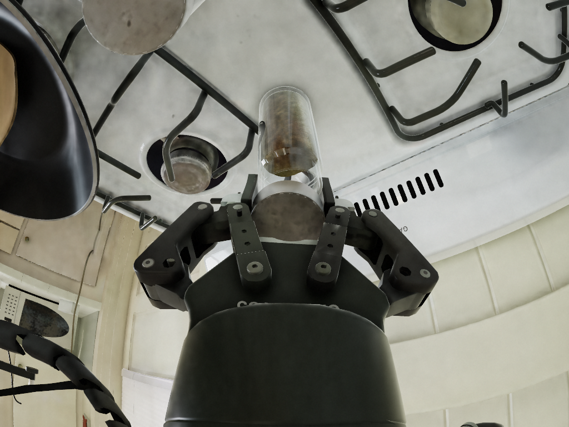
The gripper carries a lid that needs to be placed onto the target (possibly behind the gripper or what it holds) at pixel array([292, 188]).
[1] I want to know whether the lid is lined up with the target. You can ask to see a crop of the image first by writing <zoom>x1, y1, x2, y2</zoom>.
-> <zoom>220, 130, 340, 250</zoom>
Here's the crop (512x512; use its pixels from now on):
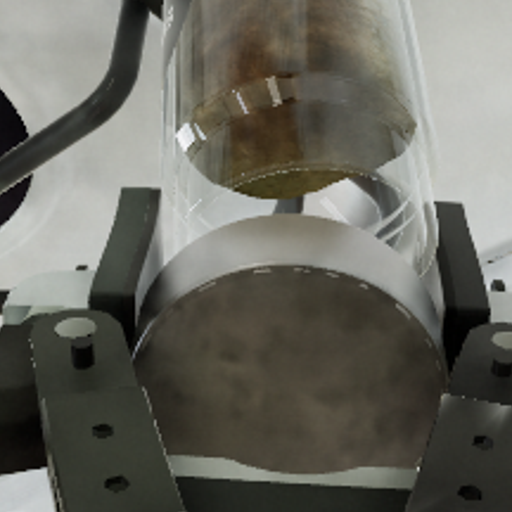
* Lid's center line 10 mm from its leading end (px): (287,387)
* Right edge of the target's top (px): (440,241)
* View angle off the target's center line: 53 deg
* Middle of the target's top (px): (307,250)
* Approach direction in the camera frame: [-0.05, -0.84, 0.53]
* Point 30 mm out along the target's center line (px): (322,431)
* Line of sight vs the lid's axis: 34 deg
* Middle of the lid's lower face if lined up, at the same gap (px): (312,314)

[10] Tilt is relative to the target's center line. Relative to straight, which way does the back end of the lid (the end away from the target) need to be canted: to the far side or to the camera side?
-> Far side
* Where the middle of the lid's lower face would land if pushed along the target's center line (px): (283,284)
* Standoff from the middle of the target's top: 11 mm
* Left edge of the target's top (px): (174,261)

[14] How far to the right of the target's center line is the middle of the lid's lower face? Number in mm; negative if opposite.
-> -4

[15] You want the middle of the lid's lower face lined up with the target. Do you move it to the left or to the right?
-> Right
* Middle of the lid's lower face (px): (288,346)

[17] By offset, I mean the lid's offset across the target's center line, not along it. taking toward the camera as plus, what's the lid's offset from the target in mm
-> -8 mm

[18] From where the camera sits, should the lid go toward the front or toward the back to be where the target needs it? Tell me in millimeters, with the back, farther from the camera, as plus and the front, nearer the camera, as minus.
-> -8 mm

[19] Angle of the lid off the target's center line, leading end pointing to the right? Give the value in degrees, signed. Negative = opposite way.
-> 2
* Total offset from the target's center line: 9 mm
